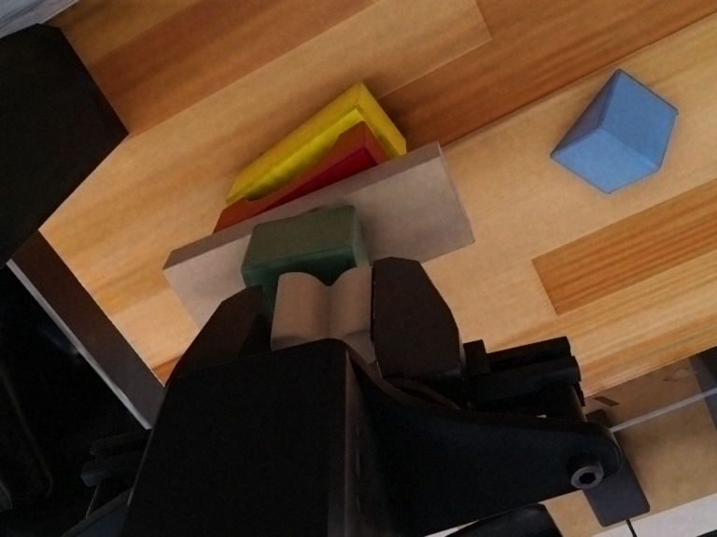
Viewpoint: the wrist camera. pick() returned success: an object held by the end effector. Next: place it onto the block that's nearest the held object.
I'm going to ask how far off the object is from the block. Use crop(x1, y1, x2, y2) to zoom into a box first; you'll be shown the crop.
crop(170, 110, 490, 430)
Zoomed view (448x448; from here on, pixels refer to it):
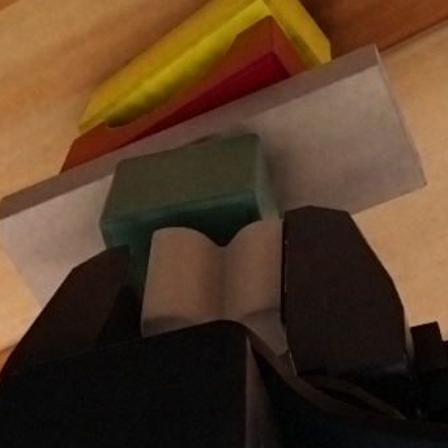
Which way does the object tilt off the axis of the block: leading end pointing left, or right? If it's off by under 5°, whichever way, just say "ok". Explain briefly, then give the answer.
Leading end at (227, 277)
10 mm back along its center line: (226, 312)
If it were straight, that would be at (224, 307)
The difference has a component of 1.9 px right
At about 5.86 px/mm, that's 1.9 / 5.86 = 0.3 mm
Its rear end leans asin(0.3 / 10) = 2° that way, so its leading end points left
Answer: ok
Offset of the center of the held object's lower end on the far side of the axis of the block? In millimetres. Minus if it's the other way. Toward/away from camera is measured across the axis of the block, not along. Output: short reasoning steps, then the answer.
Leading end at (227, 277), block at (192, 275)
Gap along the axis ≈ 4.9 mm
Pushed straight on, it lands at (228, 264)
Its miss has a component of 15.6 px closer to the camera
Scale that way ≈ 4.68 px/mm
Offset = 15.6 / 4.68 = 3.3 mm
Answer: -3.3
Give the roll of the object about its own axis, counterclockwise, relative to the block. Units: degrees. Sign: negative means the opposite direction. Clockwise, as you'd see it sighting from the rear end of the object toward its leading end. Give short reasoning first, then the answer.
Across its leading end, its midline runs from (159, 281) to (295, 273)
Matched to the block, that would run from (161, 289) to (293, 265)
So it's rolled about 8° clockwise
Answer: -8
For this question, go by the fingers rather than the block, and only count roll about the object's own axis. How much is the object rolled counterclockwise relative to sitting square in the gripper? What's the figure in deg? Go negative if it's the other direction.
-12
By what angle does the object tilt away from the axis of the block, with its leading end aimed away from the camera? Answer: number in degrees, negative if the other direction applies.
-5
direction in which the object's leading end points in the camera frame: [-0.01, -0.55, 0.84]
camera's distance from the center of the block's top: 18.6 cm
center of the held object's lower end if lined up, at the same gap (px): (190, 289)
